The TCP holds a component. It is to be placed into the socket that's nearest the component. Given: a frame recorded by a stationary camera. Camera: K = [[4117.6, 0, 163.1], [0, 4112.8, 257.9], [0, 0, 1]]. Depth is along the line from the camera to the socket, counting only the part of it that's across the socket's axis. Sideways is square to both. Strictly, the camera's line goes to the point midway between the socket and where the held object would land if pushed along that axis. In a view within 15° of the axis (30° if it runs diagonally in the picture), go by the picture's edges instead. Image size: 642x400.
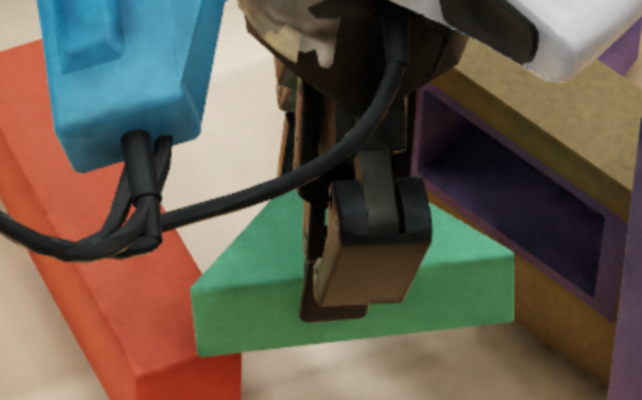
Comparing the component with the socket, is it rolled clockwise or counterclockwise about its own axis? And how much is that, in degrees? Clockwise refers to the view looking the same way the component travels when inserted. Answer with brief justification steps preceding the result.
Across its leading end, its midline runs from x=327, y=174 to x=516, y=284
Matched to the socket, that would run from x=327, y=174 to x=516, y=284
So it's rolled about 0°
So: 0°
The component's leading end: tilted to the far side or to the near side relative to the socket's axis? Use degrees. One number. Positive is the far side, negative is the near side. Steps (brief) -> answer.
If it were straight, the component would be seen about 59° from end-on
It's seen about 63° from end-on
Its tail end leans 63 - 59 = 4° to the far side, so its leading end points to the near side
So: -4
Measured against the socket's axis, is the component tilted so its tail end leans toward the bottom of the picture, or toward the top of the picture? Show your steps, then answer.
Leading end at x=420, y=228
50 mm back along its center line: x=325, y=336
If it were straight, that would be at x=312, y=314
The difference has a component of 25.1 px toward the bottom of the picture
At about 3.22 px/mm, that's 25.1 / 3.22 = 7.8 mm
Its tail end leans asin(7.8 / 50) = 9° that way, so its leading end points toward the top of the picture
So: Down
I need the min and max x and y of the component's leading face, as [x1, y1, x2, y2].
[324, 138, 516, 318]
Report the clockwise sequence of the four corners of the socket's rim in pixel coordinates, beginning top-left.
x=424, y=88, x=605, y=215, x=593, y=299, x=417, y=172
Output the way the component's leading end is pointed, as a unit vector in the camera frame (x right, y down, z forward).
[0.62, -0.67, 0.41]
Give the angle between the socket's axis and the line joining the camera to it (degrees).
58
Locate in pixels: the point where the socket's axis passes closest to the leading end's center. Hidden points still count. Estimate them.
x=433, y=253
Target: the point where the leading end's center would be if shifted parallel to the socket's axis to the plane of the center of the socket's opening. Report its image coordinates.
x=496, y=169
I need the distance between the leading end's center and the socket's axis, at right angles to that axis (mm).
9.4
